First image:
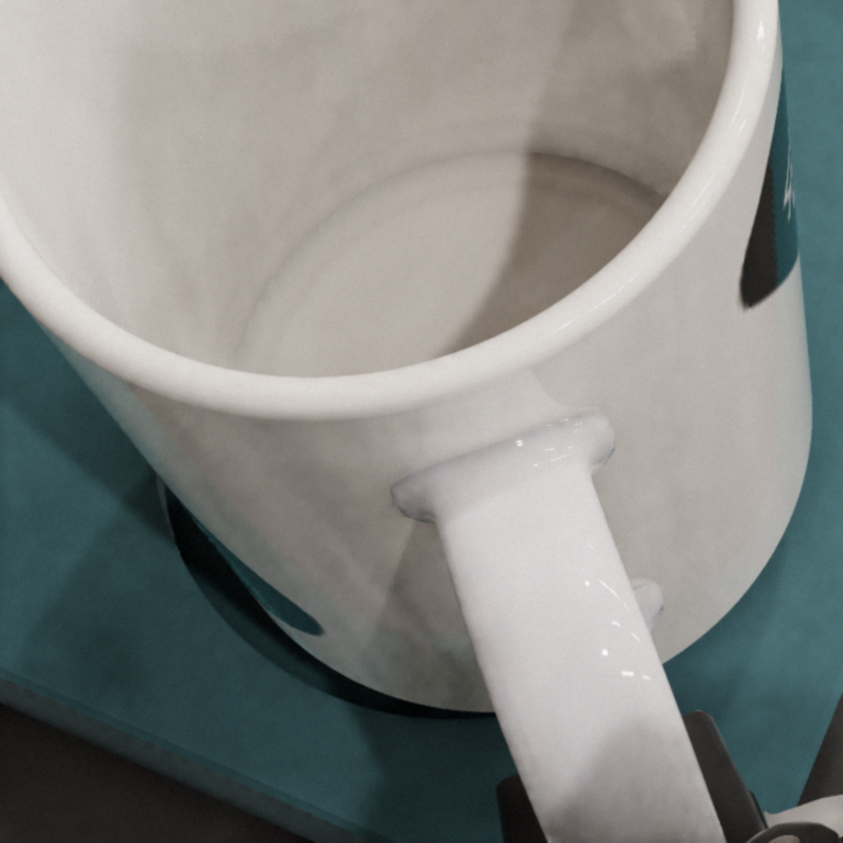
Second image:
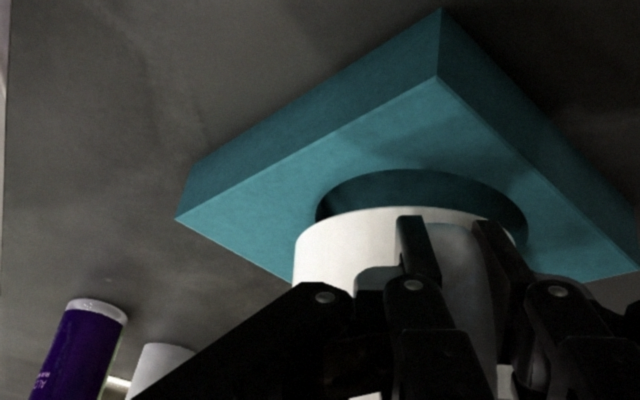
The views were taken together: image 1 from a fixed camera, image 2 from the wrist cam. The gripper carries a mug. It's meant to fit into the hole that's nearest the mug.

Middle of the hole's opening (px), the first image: (450,423)
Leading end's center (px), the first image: (504,420)
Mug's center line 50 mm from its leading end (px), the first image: (439,261)
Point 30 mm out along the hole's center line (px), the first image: (445,355)
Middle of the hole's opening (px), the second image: (418,232)
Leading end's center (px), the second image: (402,250)
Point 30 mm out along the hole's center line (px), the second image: (412,299)
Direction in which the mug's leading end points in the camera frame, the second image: [0.04, -0.90, 0.43]
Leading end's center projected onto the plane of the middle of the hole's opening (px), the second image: (405,222)
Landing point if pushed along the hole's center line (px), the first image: (504,448)

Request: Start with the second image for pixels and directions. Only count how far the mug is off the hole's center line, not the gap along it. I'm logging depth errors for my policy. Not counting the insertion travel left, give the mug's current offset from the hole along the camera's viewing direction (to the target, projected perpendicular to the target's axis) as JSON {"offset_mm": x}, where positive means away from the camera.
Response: {"offset_mm": -6.6}

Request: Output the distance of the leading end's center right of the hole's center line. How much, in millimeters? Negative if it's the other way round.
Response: -5.5

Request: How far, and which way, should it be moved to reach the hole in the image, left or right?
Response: 5.5 mm right

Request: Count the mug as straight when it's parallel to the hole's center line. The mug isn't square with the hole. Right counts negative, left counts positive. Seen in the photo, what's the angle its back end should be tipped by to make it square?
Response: 6°

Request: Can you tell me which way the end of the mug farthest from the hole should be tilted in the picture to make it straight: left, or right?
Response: Left

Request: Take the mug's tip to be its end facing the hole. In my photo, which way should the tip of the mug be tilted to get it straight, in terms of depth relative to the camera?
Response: Away from the camera

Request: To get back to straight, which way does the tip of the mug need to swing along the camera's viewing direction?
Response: Away from the camera
